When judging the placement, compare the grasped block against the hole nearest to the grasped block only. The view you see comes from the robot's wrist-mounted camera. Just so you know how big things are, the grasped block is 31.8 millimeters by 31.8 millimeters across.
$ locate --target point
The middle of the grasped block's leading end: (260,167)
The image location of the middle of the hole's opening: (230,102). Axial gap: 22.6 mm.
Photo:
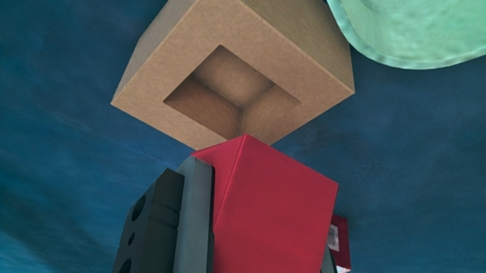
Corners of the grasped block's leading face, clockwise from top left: (190,152), (245,132), (340,184), (271,190)
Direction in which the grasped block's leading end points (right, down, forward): [0.29, -0.88, 0.37]
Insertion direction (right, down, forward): [0.10, -0.77, 0.63]
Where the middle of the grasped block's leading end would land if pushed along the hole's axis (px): (265,109)
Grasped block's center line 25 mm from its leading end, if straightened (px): (253,250)
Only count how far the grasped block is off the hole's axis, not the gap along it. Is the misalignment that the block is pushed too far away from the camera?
Yes
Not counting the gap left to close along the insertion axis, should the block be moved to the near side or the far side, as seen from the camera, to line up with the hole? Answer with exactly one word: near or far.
near
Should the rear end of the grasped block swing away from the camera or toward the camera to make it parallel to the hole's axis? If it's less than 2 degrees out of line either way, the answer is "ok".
Toward
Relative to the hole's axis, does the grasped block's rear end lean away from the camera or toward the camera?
Away
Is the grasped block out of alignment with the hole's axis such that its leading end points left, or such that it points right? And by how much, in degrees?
Right, 10 degrees
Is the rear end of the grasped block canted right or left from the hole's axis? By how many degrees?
Left, 10 degrees
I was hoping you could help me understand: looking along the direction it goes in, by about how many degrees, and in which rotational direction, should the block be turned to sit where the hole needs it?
3° clockwise
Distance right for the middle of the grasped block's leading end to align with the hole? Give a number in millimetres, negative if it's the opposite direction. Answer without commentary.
-12
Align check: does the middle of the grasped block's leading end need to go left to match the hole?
Yes
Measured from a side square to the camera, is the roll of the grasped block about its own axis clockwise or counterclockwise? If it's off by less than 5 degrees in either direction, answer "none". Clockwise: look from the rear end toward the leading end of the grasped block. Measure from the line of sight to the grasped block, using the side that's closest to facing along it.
Clockwise
